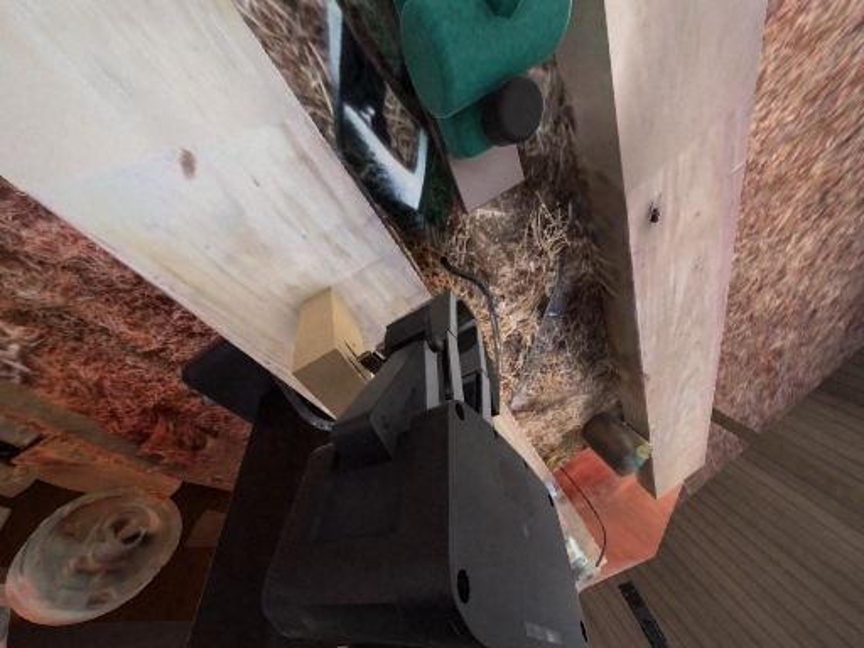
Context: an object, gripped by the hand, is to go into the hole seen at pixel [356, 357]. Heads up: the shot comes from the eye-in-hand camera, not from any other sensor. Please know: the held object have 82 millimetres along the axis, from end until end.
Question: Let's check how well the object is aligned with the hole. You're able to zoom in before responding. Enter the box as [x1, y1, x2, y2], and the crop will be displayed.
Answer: [310, 260, 500, 450]
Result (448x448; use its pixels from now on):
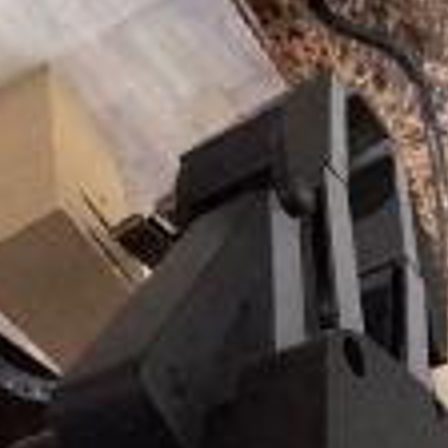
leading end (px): x=140, y=257
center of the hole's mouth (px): x=110, y=229
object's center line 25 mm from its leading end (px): x=207, y=218
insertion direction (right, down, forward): [-0.86, 0.50, -0.08]
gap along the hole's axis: 0.0035 m
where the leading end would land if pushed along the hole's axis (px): x=129, y=264

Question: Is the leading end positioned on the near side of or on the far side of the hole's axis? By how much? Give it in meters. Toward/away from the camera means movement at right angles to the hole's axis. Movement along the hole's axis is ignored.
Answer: Hard to tell from this view: probably between 0.0080 m to the near side and 0.0150 m to the far side. A closer look or another angle would help.

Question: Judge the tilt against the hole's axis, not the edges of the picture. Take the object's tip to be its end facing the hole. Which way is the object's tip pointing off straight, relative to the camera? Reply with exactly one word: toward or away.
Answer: away

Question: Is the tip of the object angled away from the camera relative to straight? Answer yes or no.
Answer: yes
